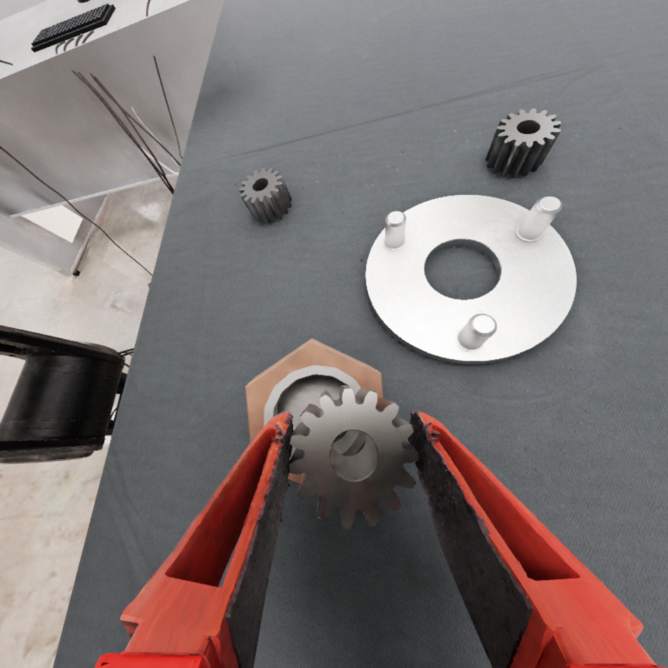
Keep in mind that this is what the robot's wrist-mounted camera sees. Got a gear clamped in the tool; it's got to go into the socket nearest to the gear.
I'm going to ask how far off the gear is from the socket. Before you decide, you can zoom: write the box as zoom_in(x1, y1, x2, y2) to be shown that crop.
zoom_in(220, 320, 430, 530)
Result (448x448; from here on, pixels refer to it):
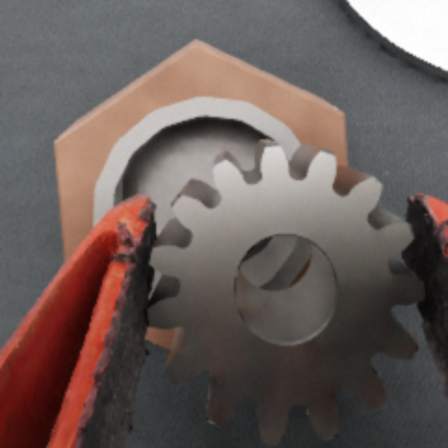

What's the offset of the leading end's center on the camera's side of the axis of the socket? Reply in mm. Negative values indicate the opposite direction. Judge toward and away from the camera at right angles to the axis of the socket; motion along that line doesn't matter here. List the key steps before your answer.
Leading end at (273, 249), socket at (209, 210)
Gap along the axis ≈ 17.4 mm
Pushed straight in, it lands at (262, 216)
Its miss has a component of 17.6 px away from the camera
Scale that way ≈ 4.34 px/mm
Offset = 17.6 / 4.34 = 4.1 mm
Final answer: -4.1

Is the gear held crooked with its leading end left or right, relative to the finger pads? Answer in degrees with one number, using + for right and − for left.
-1

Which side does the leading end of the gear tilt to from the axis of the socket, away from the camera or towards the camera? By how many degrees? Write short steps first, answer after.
If it were straight, the gear would be seen about 25° from end-on
It's seen about 13° from end-on
Its back end leans 25 - 13 = 12° towards the camera, so its leading end points away from the camera
Final answer: 12 degrees away
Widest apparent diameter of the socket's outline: 192 px
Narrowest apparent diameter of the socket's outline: 185 px
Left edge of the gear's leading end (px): (166, 274)
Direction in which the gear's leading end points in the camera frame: [-0.02, 0.18, 0.98]
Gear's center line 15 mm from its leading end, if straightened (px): (286, 288)
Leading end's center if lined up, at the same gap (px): (211, 243)
